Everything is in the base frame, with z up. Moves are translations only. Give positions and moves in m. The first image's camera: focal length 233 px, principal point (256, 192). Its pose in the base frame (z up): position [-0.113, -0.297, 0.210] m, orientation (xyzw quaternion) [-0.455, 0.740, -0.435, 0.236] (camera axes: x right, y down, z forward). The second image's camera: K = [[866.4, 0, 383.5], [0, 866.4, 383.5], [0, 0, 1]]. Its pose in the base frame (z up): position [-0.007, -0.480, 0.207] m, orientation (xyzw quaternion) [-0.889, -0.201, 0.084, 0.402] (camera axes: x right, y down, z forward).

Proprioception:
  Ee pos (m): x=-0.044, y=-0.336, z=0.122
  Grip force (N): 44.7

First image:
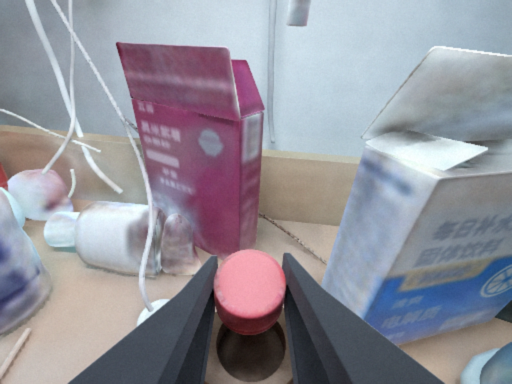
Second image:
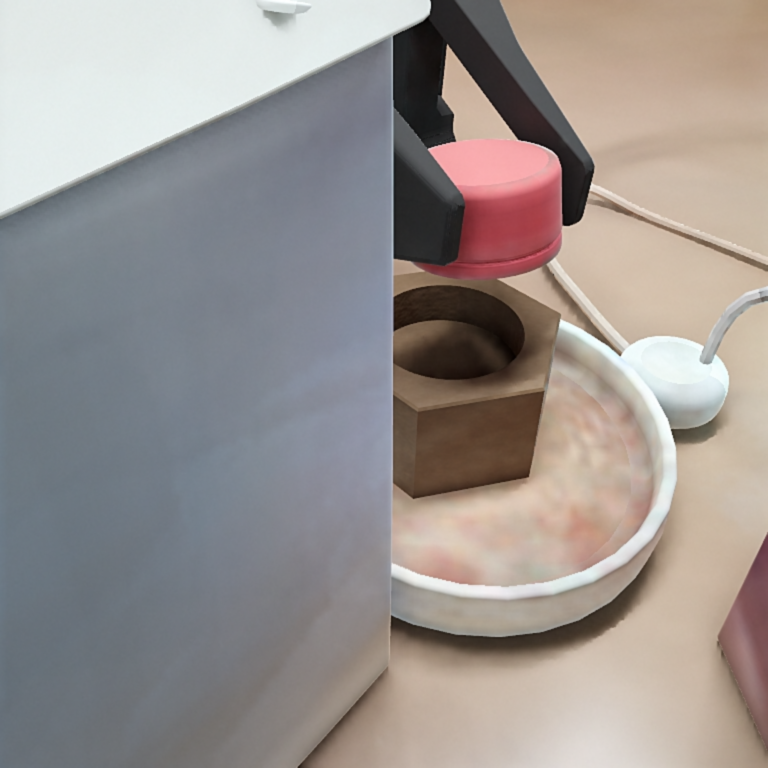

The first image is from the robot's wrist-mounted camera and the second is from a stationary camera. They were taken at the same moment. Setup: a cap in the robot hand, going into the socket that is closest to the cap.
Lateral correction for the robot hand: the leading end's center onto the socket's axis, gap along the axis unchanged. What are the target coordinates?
x=-0.051, y=-0.335, z=0.122

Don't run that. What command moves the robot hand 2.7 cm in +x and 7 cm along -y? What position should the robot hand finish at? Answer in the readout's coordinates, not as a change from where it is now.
x=-0.017, y=-0.406, z=0.122
